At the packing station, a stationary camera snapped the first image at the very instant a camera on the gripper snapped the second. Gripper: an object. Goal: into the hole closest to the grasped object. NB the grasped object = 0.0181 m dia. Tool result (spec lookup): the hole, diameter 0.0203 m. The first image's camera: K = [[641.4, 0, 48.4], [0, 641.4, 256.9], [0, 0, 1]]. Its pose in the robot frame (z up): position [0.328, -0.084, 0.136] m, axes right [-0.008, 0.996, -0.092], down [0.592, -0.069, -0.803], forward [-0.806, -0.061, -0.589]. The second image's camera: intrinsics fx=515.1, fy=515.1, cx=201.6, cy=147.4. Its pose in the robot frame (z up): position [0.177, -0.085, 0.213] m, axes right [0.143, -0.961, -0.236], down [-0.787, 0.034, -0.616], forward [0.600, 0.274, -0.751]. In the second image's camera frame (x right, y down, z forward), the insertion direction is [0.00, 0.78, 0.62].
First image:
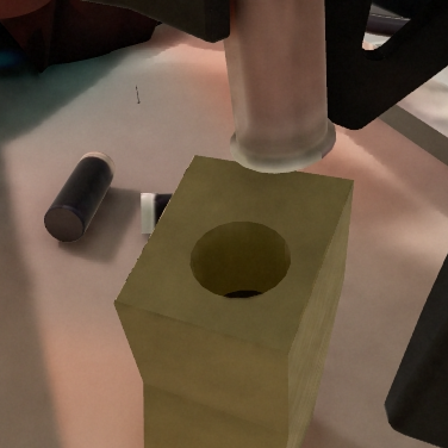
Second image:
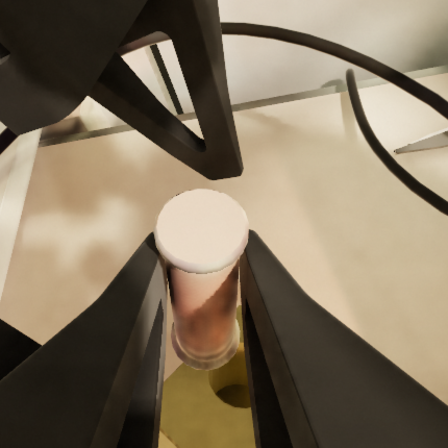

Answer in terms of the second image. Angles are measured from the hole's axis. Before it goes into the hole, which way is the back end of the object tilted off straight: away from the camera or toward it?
The back end is tilted 9° toward the camera.

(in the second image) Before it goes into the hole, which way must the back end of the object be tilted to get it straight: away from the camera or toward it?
The back end must be tilted 9° away from the camera.

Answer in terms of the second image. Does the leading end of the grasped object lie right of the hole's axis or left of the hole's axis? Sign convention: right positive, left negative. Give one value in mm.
-11

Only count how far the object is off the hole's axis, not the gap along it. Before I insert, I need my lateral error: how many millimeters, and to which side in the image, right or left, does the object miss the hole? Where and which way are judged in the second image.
11 mm, left

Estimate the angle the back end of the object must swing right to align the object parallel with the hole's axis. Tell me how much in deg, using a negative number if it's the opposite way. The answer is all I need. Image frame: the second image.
0

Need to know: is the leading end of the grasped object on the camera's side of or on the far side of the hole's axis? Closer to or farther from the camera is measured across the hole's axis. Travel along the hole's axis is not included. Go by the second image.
camera's side
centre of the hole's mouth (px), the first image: [239, 258]
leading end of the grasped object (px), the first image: [282, 145]
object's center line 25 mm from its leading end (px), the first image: [271, 15]
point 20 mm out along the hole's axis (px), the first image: [232, 193]
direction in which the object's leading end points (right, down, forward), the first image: [0.29, 0.72, 0.63]
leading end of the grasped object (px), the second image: [205, 336]
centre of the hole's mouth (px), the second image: [241, 373]
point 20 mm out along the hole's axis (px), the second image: [245, 336]
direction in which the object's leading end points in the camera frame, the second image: [0.02, 0.67, 0.74]
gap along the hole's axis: 25 mm
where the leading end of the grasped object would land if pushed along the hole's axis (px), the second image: [205, 382]
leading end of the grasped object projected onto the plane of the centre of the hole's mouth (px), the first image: [283, 231]
